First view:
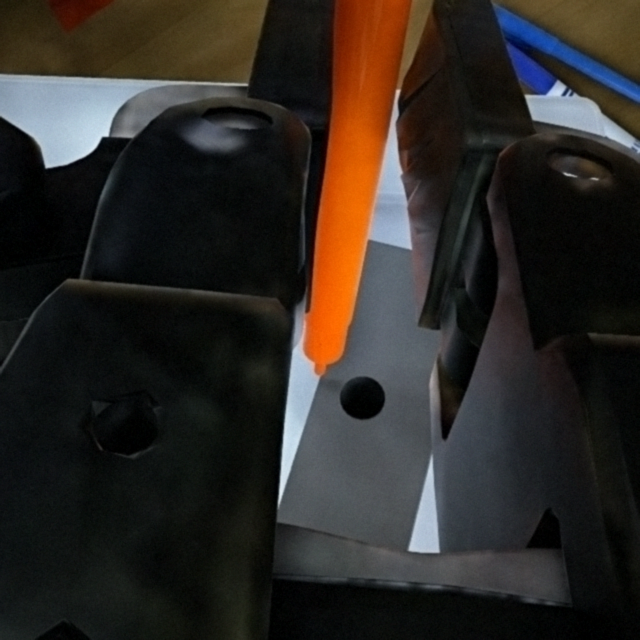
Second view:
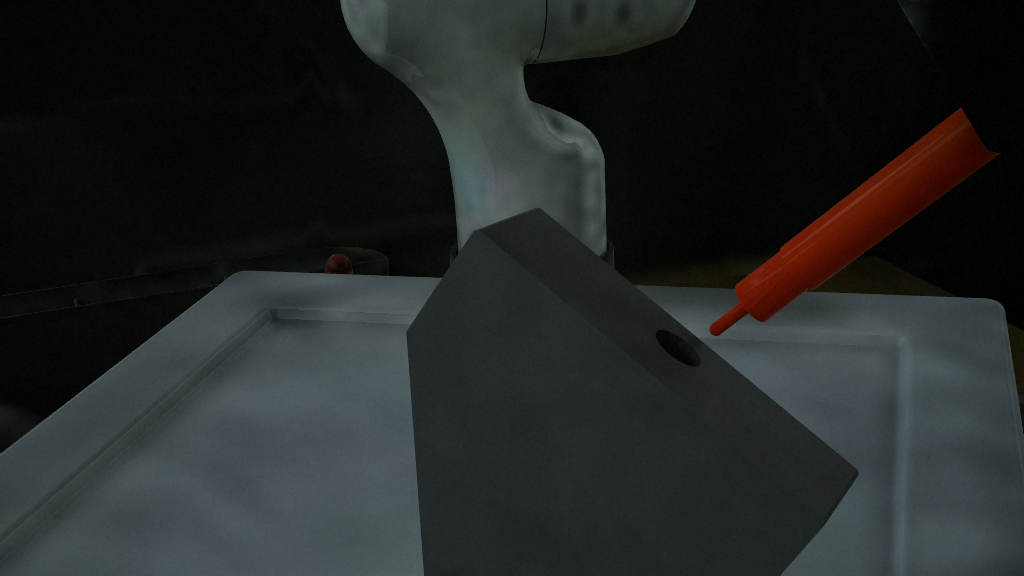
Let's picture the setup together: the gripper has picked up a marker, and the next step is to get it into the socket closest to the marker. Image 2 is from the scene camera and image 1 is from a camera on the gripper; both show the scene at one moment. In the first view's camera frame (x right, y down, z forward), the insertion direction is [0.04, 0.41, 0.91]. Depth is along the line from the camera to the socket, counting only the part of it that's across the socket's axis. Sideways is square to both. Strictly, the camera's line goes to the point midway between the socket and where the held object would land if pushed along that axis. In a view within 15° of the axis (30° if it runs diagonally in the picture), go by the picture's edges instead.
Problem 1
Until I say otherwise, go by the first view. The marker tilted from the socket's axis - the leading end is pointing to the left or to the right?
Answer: Left

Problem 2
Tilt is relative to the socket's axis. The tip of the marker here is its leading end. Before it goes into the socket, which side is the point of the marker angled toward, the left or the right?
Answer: It's angled toward the left.

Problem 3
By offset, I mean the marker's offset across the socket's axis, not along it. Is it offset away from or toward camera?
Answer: Away

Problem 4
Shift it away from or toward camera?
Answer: Toward

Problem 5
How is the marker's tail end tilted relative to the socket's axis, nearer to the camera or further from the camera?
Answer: Further
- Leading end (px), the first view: (319, 373)
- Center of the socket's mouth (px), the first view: (362, 397)
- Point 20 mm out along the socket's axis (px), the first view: (363, 363)
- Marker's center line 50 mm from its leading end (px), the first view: (345, 195)
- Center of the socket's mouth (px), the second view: (678, 348)
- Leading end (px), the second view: (711, 333)
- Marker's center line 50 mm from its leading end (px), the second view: (939, 160)
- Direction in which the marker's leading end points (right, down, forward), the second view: [-0.67, 0.57, 0.49]
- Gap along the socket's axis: 2.2 mm
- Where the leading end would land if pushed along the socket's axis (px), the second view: (703, 342)
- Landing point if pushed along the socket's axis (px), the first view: (319, 376)
